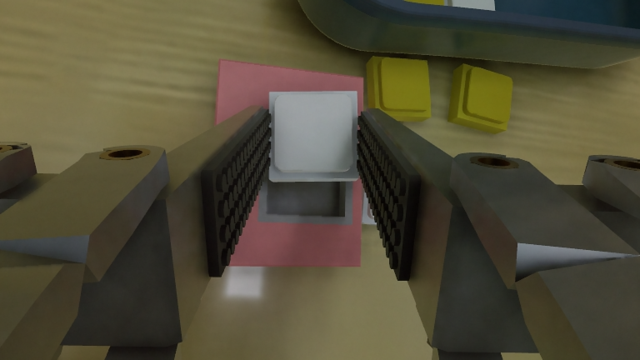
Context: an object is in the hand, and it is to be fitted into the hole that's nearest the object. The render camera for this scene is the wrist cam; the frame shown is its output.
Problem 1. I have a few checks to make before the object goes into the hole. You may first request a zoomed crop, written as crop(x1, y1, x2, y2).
crop(140, 0, 390, 250)
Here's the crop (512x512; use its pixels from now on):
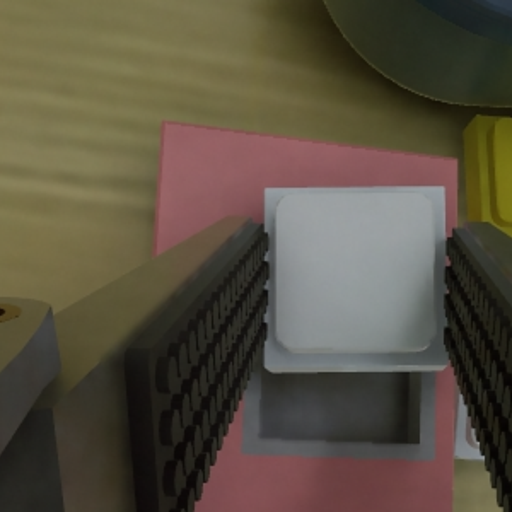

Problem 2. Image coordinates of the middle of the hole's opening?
[343, 360]

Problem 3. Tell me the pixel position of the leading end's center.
[355, 287]

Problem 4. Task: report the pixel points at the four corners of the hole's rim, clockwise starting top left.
[266, 273], [423, 287], [419, 444], [258, 438]

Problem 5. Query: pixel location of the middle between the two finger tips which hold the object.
[356, 284]

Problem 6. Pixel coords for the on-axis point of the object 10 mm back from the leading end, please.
[355, 274]

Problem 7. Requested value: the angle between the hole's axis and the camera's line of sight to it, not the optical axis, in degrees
14.1 degrees

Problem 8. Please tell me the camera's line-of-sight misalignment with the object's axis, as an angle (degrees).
11.9 degrees

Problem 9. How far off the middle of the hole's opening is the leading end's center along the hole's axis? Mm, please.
Can't tell exactly when looking along the axis: about 8 to 24 mm. A look from the side would settle it.

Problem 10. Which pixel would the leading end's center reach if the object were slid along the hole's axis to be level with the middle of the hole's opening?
[340, 302]

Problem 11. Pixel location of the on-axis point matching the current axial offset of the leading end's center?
[359, 350]

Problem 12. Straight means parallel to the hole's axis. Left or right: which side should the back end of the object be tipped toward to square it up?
Right

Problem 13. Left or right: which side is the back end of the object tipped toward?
Left

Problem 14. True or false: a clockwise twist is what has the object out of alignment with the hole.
False

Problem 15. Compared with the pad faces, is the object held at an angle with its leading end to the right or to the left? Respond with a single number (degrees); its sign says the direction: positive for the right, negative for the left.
0.5

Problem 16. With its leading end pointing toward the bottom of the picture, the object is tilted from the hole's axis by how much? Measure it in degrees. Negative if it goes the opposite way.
-1.2

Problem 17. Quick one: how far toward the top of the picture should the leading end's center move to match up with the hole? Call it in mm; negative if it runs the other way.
-12
